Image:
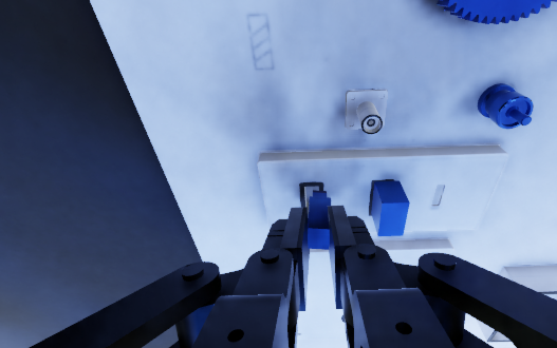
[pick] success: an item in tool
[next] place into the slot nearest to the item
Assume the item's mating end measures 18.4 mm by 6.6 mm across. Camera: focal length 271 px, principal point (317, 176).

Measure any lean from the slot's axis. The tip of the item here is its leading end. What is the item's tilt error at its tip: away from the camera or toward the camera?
The tip is off by 13° away from the camera.

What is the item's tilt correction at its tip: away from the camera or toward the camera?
The tip needs 13° toward the camera.

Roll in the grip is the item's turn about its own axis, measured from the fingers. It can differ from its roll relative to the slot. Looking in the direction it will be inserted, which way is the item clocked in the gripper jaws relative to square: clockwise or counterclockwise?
Clockwise

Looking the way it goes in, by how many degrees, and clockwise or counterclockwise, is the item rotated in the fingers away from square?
It's rotated 6° clockwise away from square.

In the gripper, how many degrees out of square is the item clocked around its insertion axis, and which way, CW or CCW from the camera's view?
6° CW

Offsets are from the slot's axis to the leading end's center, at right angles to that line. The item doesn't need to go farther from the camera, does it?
Yes, it does.

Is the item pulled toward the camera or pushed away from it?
pulled

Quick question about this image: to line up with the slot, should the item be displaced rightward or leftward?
It should be displaced leftward.

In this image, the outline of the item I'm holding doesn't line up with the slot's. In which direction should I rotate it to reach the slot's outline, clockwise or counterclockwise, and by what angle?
Counterclockwise, 6°.

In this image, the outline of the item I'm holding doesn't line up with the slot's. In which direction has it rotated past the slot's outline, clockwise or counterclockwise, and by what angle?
Clockwise, 6°.

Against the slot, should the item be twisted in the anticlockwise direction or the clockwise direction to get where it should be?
anticlockwise
